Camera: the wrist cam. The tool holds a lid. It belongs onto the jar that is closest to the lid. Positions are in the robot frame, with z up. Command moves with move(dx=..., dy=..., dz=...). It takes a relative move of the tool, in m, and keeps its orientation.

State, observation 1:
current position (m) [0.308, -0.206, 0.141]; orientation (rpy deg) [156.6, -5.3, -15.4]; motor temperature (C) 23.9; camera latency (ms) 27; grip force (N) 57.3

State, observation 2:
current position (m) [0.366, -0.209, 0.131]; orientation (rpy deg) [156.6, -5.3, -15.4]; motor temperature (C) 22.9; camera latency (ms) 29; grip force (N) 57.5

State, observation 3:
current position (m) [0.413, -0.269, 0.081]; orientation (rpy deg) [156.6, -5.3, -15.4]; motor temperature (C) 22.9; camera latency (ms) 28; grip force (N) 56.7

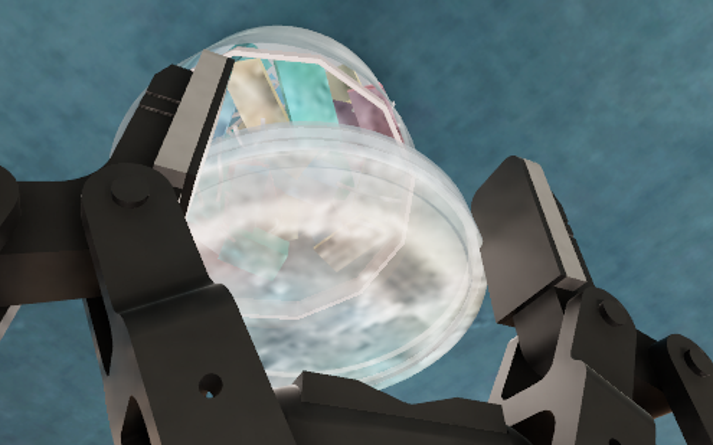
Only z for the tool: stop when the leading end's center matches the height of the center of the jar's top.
move(dx=0.000, dy=0.000, dz=-0.016)
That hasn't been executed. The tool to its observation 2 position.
move(dx=-0.047, dy=0.060, dz=0.050)
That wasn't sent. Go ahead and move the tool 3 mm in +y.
move(dx=0.000, dy=0.003, dz=0.000)
